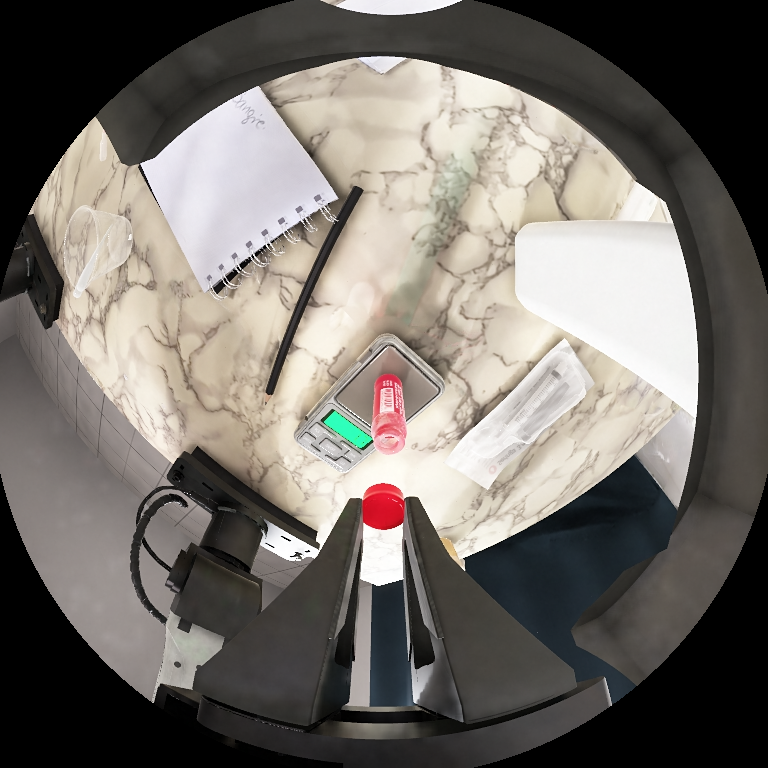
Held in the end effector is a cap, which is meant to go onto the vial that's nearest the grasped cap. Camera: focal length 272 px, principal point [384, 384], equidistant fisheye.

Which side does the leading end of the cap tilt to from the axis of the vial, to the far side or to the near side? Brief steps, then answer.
If it were straight, the cap would be seen about 52° from end-on
It's seen about 38° from end-on
Its back end leans 52 - 38 = 14° to the near side, so its leading end points to the far side
=> Far side
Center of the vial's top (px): [389, 444]
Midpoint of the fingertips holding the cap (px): [383, 506]
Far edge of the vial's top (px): [389, 455]
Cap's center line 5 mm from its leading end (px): [383, 506]
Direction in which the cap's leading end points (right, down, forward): [0.00, -0.24, 0.97]
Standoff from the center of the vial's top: 35.4 mm
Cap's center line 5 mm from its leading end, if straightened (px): [383, 508]
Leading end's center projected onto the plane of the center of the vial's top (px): [383, 441]
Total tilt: 14°
